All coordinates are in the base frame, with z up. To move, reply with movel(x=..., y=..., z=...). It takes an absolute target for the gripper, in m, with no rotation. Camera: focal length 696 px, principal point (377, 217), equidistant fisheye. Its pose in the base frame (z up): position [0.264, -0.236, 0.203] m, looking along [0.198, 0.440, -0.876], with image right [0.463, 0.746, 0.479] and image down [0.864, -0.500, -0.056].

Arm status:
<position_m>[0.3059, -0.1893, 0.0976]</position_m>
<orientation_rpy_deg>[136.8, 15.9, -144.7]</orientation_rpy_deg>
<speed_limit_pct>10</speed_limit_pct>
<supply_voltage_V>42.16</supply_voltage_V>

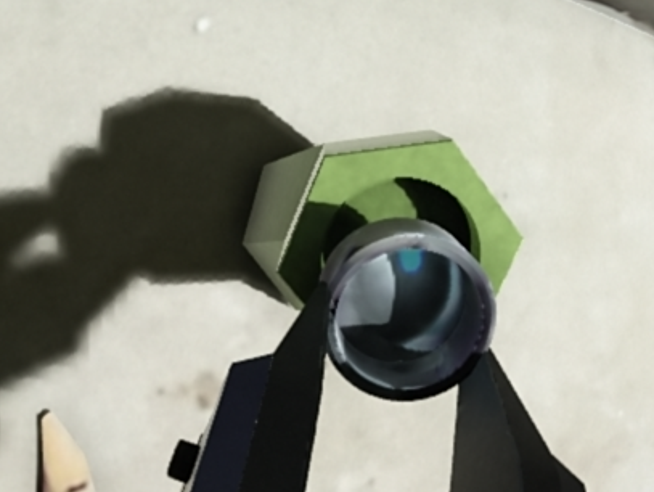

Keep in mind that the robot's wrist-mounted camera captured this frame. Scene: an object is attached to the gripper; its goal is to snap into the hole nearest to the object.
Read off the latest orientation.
[136.8, 15.9, -144.7]
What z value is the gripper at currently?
0.0976
